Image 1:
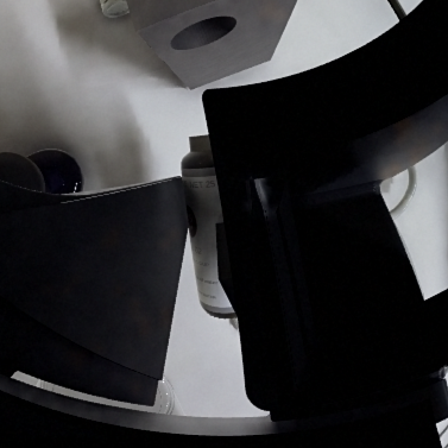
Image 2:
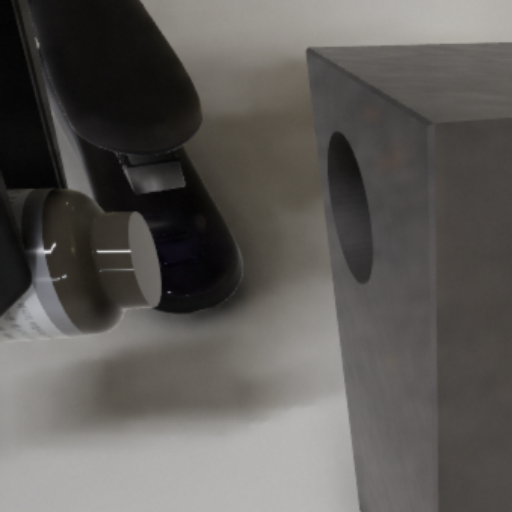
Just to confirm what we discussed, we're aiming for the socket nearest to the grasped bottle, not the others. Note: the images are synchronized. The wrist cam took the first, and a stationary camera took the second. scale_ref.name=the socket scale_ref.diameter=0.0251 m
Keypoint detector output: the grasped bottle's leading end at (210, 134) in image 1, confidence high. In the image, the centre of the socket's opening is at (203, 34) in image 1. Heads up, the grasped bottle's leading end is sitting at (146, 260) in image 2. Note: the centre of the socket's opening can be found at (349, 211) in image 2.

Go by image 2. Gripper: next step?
Swing the grasped bottle's rear end 4° toward the bottom of the picture and 13° toward the viewer, pivoting on its leading end. Move the grasped bottle 3.7 mm toward the top of the picture and 12.6 mm toward the viewer. Then push it straight in.
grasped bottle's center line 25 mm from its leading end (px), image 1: (218, 201)
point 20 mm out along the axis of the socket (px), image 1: (223, 85)
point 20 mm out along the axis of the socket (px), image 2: (229, 226)
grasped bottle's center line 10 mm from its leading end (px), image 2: (83, 263)
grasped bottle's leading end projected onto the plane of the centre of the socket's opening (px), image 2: (336, 234)
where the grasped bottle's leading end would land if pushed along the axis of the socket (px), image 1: (180, 50)

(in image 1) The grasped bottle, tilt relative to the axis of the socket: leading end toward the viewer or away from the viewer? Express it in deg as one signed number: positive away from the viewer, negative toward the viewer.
-1

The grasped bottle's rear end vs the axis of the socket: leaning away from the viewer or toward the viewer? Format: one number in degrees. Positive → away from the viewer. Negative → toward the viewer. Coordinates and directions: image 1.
1
